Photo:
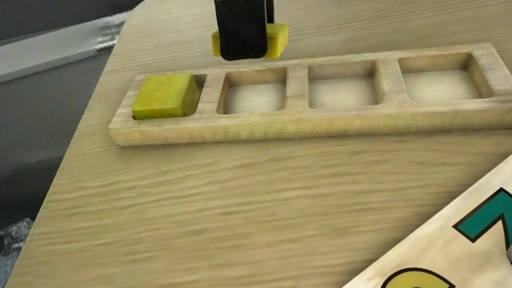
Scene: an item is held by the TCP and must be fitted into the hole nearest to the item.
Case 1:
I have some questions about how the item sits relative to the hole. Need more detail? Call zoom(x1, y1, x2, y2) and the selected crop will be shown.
zoom(210, 10, 370, 170)
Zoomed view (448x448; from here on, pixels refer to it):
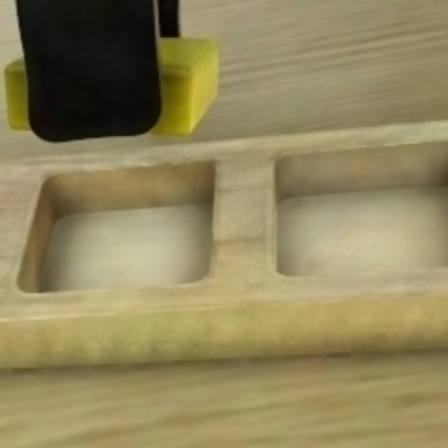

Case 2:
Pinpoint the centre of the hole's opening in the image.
[119, 223]

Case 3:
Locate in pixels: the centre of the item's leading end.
[118, 113]

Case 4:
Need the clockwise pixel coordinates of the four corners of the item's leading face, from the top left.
[6, 131], [60, 92], [218, 97], [189, 138]

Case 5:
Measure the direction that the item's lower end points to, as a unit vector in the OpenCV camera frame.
[0.02, 0.88, 0.47]

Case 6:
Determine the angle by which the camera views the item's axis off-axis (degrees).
77

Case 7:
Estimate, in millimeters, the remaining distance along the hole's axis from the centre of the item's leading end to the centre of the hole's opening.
28.7 mm

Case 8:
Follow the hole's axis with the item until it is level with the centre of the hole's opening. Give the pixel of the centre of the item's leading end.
[143, 236]

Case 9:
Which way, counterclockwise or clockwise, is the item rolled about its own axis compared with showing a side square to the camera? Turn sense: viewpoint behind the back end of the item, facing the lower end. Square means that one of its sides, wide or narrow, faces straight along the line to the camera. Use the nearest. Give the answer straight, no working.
clockwise

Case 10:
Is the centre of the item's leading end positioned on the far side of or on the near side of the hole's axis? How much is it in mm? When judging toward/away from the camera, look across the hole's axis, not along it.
6.0 mm to the near side

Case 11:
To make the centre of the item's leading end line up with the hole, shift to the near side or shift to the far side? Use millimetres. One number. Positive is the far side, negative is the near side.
6.0

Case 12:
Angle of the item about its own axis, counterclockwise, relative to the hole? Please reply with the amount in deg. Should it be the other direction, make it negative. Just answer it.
-6

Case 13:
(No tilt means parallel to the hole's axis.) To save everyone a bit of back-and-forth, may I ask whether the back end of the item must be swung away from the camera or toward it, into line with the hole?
Toward

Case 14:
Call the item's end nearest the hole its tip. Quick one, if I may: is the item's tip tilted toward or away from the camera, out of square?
Toward

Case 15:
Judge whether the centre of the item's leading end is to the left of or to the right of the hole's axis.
right

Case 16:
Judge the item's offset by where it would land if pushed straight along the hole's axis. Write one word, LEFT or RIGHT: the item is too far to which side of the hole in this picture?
RIGHT

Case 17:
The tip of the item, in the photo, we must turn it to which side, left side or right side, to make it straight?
right

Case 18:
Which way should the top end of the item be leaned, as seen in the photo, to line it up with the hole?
Left

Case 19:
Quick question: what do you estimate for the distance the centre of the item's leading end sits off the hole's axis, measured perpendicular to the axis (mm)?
7.3
